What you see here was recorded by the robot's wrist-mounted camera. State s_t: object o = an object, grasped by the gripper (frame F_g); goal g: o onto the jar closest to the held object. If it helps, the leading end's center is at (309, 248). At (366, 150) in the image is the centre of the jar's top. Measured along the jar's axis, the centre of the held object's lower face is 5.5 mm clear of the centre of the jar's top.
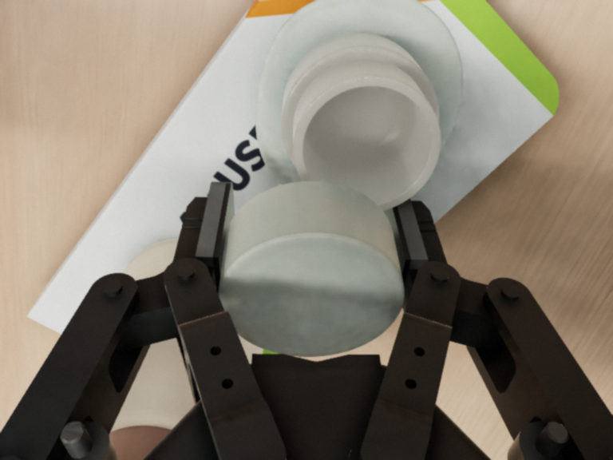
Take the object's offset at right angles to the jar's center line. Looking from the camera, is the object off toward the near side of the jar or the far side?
Far side
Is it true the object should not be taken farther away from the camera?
Yes
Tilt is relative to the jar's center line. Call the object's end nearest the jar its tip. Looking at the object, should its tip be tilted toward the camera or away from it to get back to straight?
away
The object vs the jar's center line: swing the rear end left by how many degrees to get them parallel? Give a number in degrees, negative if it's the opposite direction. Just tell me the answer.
-1
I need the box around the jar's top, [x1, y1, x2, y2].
[293, 76, 441, 213]
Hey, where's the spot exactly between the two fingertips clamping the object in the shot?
(308, 209)
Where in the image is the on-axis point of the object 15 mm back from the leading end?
(310, 282)
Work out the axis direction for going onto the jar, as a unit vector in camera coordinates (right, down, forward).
[-0.02, -0.52, 0.85]
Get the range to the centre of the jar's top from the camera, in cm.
16.3 cm
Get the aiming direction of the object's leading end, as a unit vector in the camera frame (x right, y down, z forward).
[-0.02, -0.67, 0.74]
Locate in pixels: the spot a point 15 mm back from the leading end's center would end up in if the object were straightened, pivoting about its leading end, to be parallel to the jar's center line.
(310, 276)
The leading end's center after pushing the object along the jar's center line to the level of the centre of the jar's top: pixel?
(309, 238)
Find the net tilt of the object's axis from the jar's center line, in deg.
10
